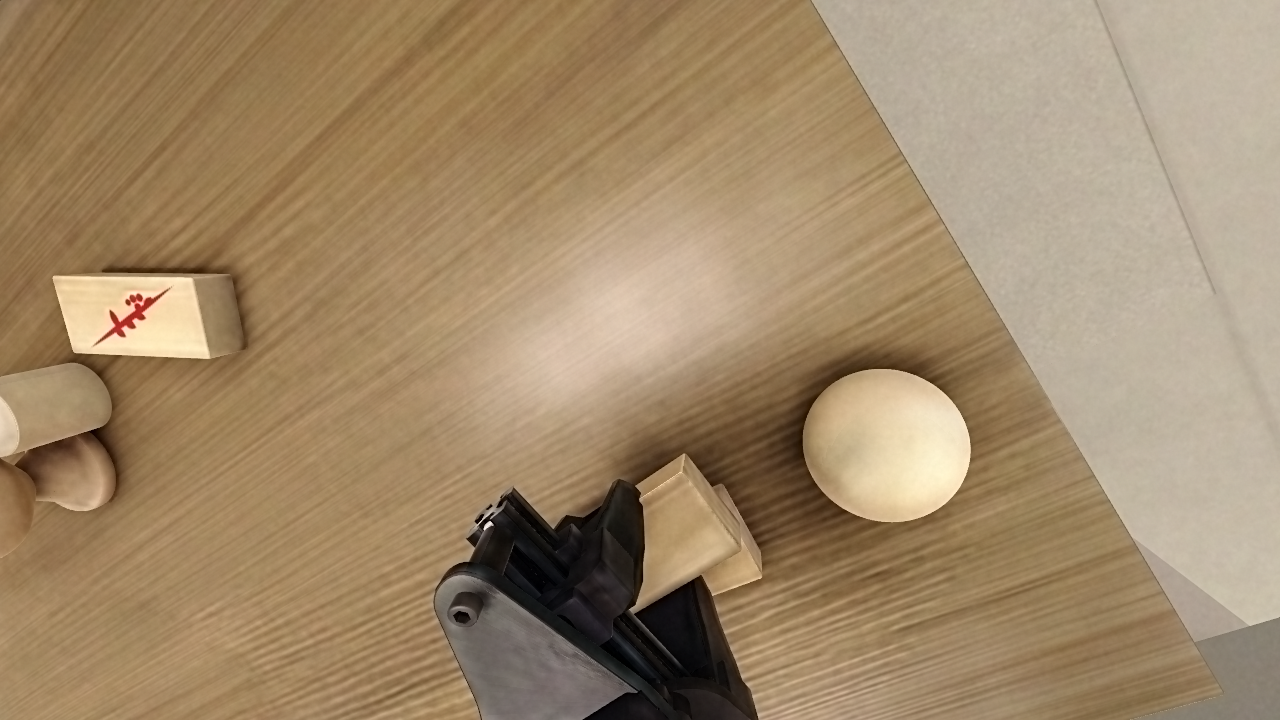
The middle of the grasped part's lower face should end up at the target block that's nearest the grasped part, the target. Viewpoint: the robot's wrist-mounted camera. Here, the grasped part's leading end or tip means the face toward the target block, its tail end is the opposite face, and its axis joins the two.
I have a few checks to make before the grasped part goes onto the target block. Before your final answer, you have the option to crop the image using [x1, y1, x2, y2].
[350, 210, 860, 720]
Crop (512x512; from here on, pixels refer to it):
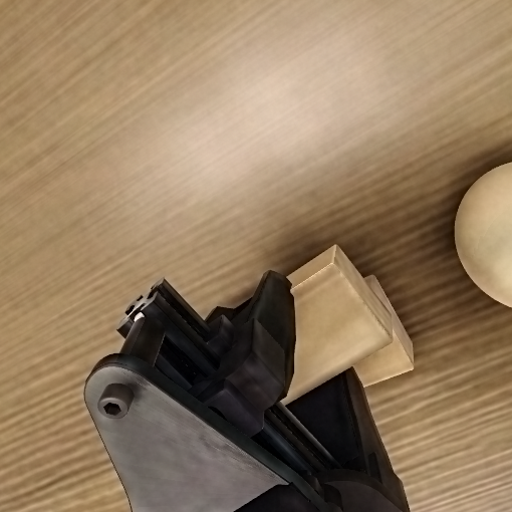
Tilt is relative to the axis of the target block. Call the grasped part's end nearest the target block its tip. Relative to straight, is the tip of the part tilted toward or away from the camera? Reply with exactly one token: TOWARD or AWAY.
AWAY
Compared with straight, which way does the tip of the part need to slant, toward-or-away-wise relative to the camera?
Toward the camera
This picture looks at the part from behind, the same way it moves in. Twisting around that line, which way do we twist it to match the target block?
Clockwise.
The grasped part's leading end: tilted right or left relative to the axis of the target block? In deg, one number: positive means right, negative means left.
-0.8
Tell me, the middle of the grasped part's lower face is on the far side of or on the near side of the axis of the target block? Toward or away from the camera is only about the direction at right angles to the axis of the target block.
near side
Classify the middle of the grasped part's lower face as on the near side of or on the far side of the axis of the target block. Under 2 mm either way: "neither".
near side
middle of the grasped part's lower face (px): (290, 327)
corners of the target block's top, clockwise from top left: (147, 386), (372, 292), (416, 369), (190, 451)
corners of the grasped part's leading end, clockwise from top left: (194, 337), (336, 243), (393, 315), (248, 402)
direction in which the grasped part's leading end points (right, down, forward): [0.15, -0.21, 0.97]
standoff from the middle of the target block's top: 0.21 cm
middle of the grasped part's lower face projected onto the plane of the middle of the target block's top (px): (291, 323)
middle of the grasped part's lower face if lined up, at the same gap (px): (272, 382)
